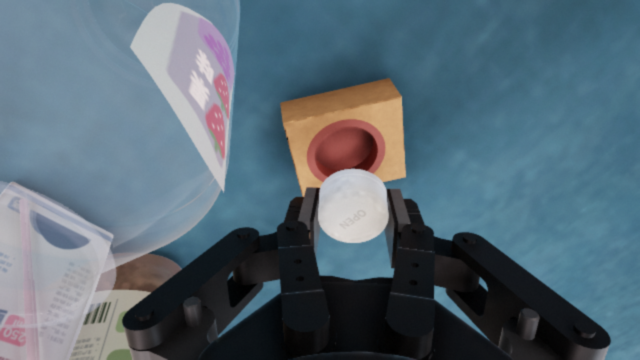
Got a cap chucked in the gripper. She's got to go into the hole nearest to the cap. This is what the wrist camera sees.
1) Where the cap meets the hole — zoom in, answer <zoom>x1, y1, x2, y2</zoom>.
<zoom>310, 100, 450, 240</zoom>
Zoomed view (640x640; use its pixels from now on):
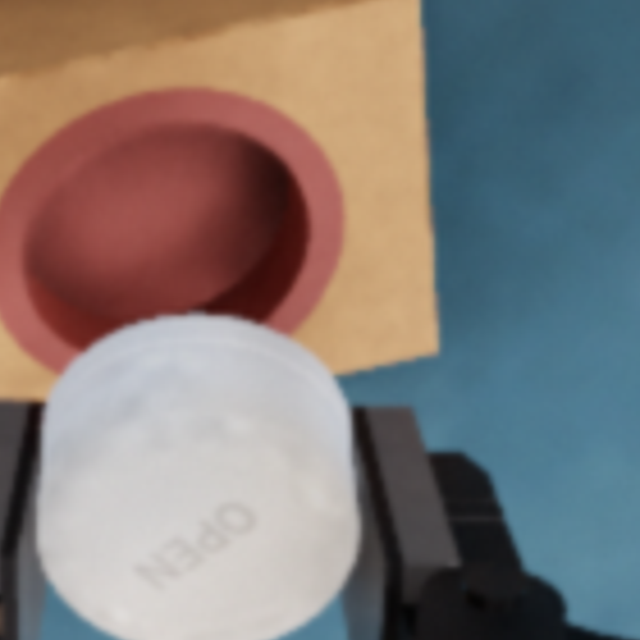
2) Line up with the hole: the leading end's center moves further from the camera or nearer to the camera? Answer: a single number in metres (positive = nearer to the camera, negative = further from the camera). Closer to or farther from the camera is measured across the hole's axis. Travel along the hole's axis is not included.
+0.0054
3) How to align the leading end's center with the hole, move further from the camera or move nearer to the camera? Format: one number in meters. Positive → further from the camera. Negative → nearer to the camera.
-0.0054
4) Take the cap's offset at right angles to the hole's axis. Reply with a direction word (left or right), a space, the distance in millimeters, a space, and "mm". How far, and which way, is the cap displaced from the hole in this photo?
left 3.5 mm
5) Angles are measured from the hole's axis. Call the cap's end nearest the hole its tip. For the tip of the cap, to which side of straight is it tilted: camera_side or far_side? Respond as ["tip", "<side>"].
["tip", "far_side"]
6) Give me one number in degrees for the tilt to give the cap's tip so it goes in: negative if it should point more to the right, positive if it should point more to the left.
+10.5°
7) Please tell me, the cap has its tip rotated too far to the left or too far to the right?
Too far to the right.
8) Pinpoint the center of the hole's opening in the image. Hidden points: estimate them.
[166, 250]
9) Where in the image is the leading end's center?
[195, 439]
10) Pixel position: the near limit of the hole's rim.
[128, 130]
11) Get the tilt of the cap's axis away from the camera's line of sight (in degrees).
39.3
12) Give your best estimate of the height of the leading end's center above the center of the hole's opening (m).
0.0272
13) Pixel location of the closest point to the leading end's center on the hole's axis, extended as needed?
[215, 392]
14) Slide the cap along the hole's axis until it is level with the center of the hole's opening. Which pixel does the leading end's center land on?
[149, 294]
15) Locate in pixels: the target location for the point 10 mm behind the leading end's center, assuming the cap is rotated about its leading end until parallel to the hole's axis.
[214, 500]
